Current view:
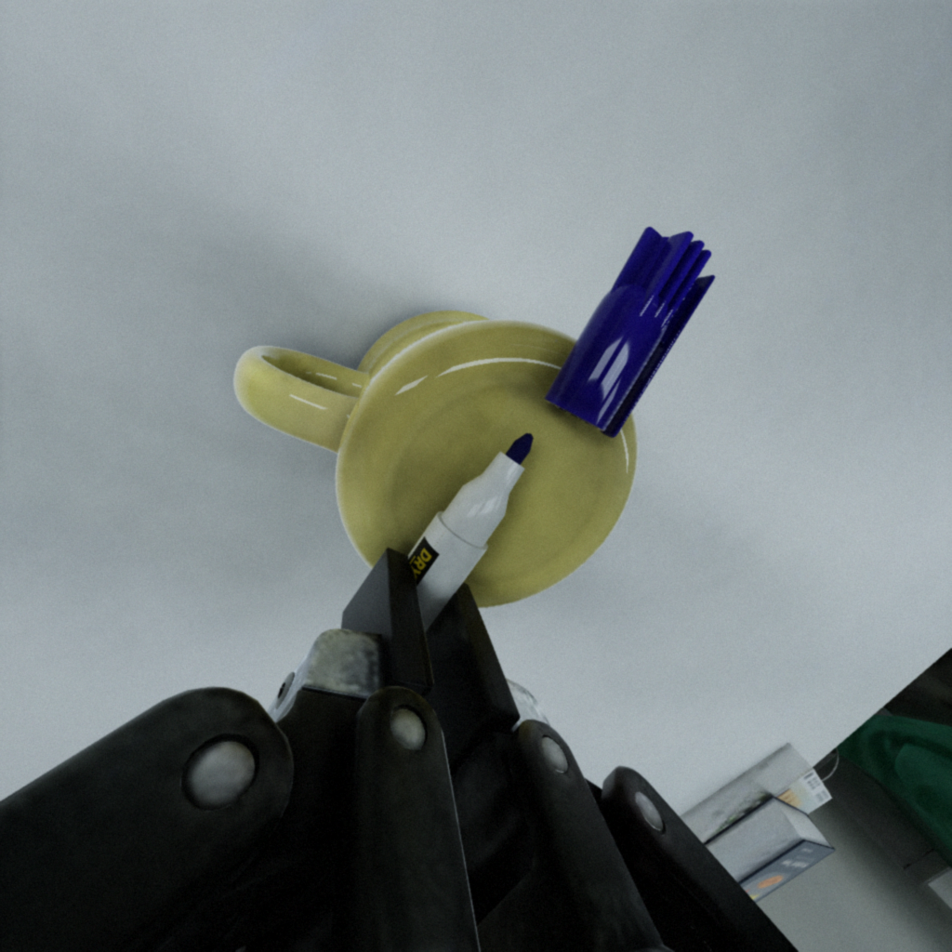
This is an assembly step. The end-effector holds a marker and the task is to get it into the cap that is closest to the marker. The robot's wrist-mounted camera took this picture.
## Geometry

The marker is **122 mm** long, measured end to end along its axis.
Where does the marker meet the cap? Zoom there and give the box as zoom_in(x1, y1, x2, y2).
zoom_in(440, 350, 630, 540)
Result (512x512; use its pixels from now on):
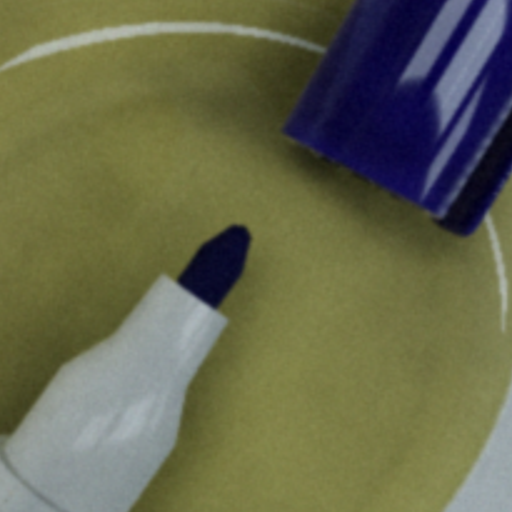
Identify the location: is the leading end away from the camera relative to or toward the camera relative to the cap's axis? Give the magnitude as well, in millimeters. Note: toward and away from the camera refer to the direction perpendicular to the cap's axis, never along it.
Can't tell exactly from this view: somewhere between 10.0 mm toward and 13.0 mm away. I'd look again from closer, or from another side.
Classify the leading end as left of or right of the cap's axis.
left
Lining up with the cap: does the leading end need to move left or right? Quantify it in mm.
right, 6.3 mm
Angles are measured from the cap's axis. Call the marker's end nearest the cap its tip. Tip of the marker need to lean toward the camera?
Yes
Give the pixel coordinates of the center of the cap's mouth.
(358, 176)
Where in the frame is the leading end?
(245, 226)
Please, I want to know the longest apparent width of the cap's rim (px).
155 px
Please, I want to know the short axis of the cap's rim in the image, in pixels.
3 px
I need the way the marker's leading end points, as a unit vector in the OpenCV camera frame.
[0.57, -0.81, -0.12]
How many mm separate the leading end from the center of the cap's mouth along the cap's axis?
8.2 mm
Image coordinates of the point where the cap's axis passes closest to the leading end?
(309, 258)
